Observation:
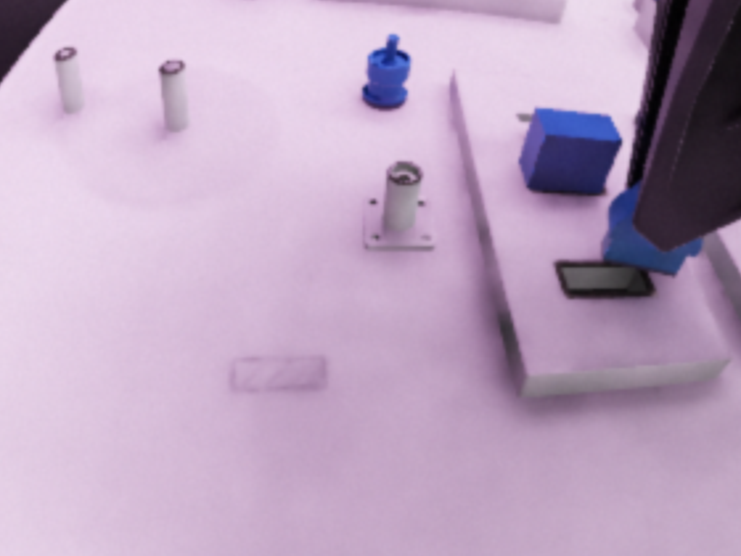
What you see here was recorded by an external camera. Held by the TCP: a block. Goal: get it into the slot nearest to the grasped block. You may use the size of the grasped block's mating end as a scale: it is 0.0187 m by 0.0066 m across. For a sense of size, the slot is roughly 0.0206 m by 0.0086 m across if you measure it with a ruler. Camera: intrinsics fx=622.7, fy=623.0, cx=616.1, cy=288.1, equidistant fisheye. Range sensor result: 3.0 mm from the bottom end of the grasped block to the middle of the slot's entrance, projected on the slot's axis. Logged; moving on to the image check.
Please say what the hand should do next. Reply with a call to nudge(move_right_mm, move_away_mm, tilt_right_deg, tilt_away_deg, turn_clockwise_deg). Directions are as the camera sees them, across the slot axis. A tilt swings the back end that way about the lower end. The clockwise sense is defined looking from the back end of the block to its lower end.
nudge(-4.8, -7.9, 0, 1, -15)

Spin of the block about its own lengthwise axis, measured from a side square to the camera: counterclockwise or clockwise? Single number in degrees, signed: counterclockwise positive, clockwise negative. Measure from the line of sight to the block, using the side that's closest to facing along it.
+23
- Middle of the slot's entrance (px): (606, 278)
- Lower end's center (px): (638, 259)
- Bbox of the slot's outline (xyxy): [560, 265, 650, 293]
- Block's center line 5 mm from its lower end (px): (645, 245)
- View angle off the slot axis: 47°
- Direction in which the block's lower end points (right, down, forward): [-0.33, 0.64, 0.69]
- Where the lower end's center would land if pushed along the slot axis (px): (634, 268)
